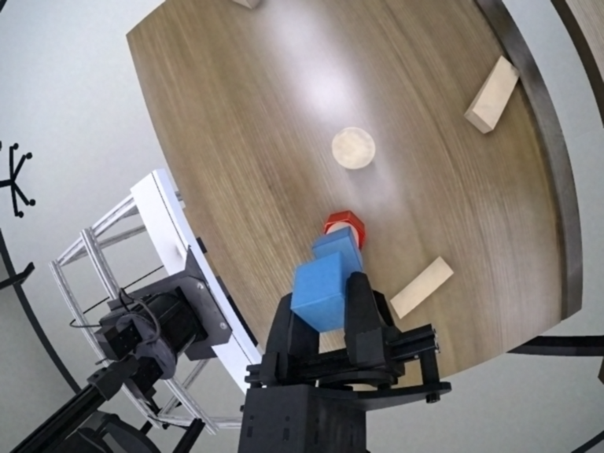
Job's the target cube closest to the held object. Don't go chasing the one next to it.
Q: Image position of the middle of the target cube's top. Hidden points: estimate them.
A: (337, 260)
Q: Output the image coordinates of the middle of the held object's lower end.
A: (330, 273)
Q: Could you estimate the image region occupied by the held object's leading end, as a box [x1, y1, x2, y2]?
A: [294, 248, 364, 294]
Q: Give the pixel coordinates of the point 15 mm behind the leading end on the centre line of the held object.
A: (330, 295)
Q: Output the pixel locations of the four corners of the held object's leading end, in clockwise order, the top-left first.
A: (294, 266), (341, 248), (364, 280), (321, 294)
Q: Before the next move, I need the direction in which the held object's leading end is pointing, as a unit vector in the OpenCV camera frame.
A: [0.08, -0.65, 0.76]
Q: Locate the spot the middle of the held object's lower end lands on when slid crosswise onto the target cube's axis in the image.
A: (333, 280)
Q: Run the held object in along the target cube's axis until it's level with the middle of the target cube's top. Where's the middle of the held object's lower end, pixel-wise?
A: (335, 254)
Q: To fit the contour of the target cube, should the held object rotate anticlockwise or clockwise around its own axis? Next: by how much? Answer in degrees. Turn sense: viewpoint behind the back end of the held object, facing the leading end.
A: 6.8 deg clockwise
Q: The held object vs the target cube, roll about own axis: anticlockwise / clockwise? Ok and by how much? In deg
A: 6.8 deg anticlockwise
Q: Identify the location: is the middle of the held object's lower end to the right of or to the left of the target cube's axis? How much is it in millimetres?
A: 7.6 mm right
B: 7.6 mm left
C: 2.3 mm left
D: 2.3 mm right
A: C
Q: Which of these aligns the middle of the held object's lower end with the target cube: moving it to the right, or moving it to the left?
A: Right
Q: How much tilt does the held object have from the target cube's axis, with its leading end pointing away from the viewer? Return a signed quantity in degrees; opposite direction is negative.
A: -25.5
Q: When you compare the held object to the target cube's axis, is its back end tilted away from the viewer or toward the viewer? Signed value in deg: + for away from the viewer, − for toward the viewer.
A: +25.5
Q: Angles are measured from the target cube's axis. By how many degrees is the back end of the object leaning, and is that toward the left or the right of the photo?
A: 9.0°, toward the right.
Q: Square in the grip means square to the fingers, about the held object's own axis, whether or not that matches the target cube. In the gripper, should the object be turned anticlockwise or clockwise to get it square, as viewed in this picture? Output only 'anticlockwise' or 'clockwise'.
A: anticlockwise
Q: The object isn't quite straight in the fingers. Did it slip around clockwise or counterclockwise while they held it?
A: It slipped around clockwise, 2.7 degrees.
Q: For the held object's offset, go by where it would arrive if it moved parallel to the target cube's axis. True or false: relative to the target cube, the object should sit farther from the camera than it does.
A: True
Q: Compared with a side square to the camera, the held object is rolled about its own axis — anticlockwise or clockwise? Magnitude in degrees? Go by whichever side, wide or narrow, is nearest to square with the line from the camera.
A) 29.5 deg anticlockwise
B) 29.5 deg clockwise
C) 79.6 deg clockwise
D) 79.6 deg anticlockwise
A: A
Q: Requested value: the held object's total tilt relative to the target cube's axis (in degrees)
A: 26.9
